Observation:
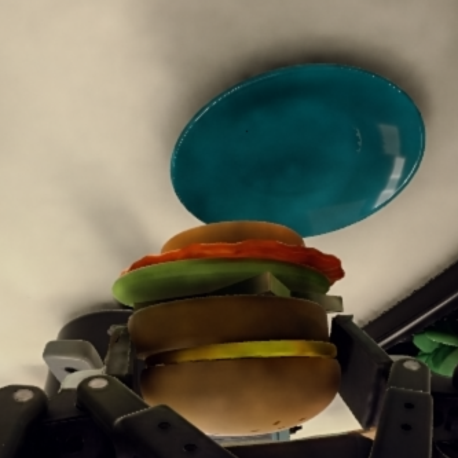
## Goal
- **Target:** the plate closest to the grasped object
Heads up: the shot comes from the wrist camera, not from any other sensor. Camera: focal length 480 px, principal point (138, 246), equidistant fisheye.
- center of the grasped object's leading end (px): (232, 244)
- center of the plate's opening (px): (301, 171)
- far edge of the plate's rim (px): (304, 235)
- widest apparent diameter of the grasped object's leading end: 137 px
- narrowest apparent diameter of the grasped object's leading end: 45 px
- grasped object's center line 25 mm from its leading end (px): (236, 312)
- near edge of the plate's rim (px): (292, 75)
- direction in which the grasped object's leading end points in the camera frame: [0.00, -0.95, 0.32]
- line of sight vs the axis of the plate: 52 degrees
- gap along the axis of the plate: 0.0245 m
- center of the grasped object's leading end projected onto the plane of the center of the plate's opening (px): (226, 189)
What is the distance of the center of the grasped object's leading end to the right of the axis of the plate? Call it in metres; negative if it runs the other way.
-0.0296
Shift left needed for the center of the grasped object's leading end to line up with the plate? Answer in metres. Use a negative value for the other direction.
-0.0296
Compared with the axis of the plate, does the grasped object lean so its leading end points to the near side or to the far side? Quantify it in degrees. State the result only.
12 degrees to the near side
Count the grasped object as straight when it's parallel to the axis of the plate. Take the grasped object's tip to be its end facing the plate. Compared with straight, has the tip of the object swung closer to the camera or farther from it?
closer
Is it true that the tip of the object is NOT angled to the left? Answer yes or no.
yes
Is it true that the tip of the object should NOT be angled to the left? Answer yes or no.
no
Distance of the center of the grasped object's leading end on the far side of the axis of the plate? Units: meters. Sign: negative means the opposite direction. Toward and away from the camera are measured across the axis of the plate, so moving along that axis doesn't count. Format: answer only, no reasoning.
0.0039
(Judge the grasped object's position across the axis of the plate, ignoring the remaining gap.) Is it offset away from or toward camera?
Away
